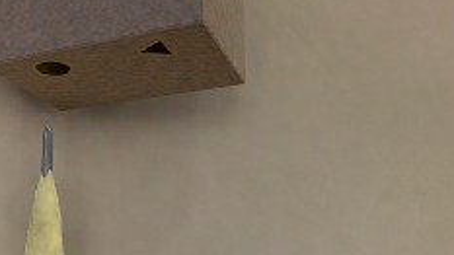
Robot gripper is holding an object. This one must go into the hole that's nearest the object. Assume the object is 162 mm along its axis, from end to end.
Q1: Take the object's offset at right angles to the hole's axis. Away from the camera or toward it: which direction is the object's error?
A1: Toward the camera.
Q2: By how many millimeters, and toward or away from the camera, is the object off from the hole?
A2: 7.7 mm toward the camera.
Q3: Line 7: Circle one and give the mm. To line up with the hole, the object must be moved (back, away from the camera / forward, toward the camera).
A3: Back, away from the camera, 7.7 mm
